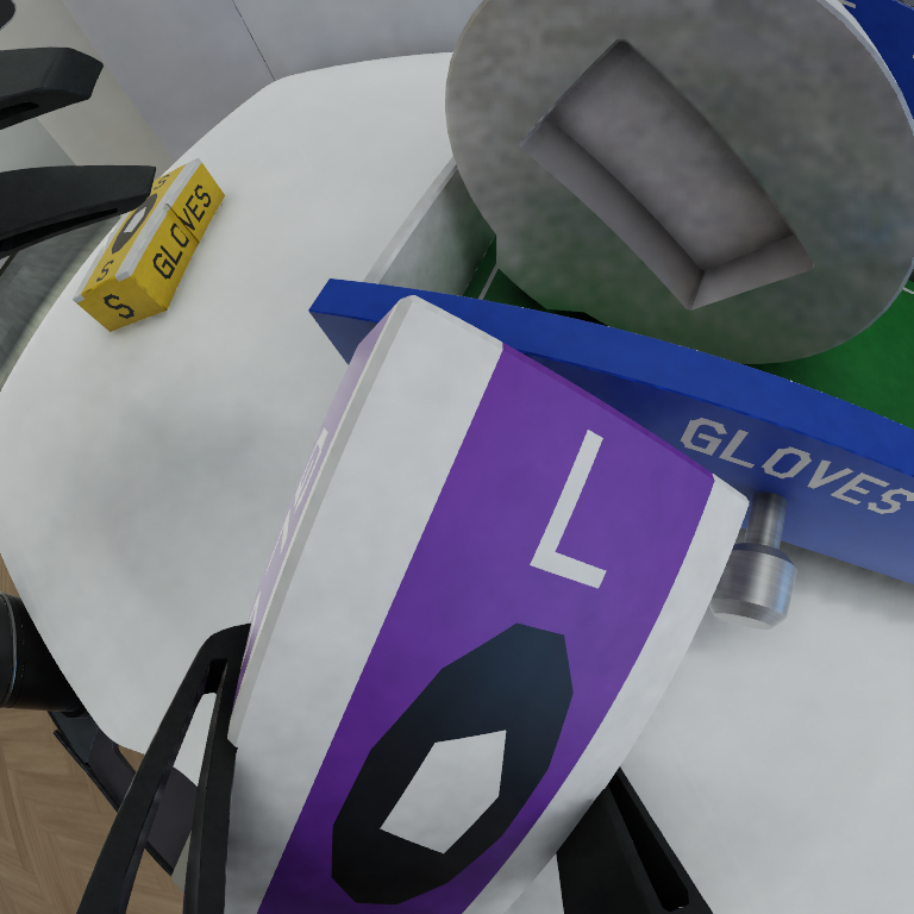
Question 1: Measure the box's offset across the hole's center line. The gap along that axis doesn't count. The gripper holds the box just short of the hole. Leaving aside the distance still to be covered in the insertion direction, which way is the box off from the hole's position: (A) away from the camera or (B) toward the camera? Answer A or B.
A

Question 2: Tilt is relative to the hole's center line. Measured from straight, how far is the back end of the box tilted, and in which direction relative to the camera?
13°, away from the camera

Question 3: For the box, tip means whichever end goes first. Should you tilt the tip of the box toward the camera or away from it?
away

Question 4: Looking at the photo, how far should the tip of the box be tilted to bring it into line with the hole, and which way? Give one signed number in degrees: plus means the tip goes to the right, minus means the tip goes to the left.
6°

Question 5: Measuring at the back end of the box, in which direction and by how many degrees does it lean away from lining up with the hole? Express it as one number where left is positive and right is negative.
-6°
